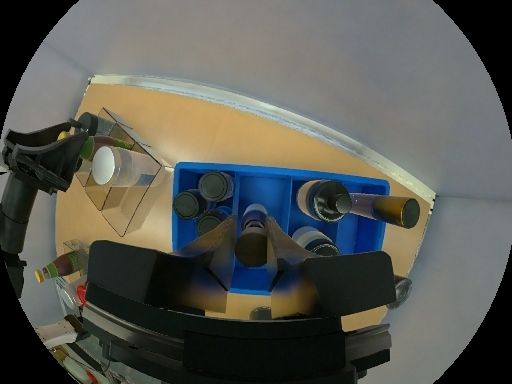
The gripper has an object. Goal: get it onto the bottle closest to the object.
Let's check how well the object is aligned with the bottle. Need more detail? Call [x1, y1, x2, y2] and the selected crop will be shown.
[200, 170, 300, 270]
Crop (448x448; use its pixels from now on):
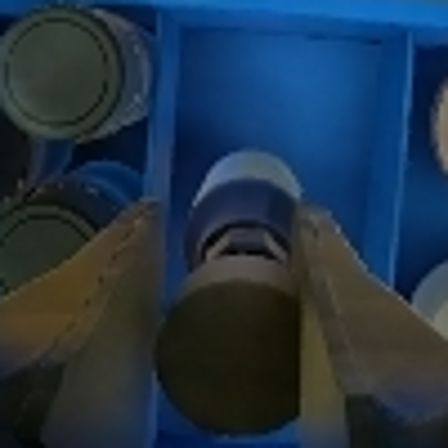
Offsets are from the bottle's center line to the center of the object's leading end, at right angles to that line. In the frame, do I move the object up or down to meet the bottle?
down
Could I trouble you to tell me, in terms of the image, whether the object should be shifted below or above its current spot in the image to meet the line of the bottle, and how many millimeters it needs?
Below, 3.3 mm
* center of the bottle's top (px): [245, 285]
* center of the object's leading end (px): [243, 327]
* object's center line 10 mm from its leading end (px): [241, 345]
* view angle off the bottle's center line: 15°
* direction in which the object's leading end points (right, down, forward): [0.02, -0.03, 1.00]
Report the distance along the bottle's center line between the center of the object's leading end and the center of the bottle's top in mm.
Hard to tell from nearly end-on: probably 38 to 57 mm. A side view would help.
